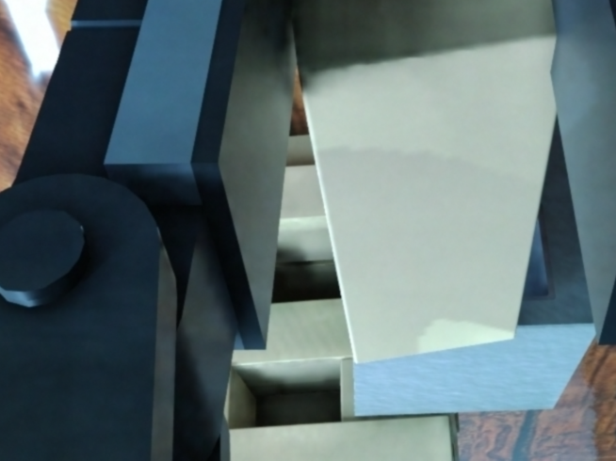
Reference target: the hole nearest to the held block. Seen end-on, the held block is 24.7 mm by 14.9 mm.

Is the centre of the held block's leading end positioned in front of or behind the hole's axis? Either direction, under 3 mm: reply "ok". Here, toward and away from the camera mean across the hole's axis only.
in front
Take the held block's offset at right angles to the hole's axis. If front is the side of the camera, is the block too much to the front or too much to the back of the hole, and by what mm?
Too much to the front, 15.6 mm.
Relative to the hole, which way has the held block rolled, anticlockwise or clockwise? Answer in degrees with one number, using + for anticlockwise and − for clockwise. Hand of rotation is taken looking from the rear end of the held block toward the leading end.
+6.2
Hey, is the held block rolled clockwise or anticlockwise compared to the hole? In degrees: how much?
6.2 degrees anticlockwise
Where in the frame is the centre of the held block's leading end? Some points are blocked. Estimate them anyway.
(427, 306)
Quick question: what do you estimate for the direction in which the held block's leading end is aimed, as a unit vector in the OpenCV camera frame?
[0.04, 0.57, 0.82]
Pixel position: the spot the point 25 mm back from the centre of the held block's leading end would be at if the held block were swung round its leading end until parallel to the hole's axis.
(438, 236)
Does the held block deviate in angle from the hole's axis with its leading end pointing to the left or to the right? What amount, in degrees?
3.7 degrees right
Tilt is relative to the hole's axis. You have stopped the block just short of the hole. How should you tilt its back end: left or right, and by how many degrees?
Right, 3.7°
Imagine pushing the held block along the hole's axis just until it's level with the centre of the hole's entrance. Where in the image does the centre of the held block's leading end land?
(423, 330)
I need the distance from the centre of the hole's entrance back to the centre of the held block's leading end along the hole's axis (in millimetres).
10.8
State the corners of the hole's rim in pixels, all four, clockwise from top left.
(385, 209), (536, 205), (549, 295), (389, 300)
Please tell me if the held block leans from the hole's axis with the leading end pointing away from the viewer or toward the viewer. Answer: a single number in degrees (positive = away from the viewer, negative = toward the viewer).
-0.3
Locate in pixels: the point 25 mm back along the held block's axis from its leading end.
(426, 233)
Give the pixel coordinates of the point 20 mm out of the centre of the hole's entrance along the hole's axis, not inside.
(477, 197)
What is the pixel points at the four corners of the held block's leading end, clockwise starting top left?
(343, 274), (495, 251), (515, 339), (355, 364)
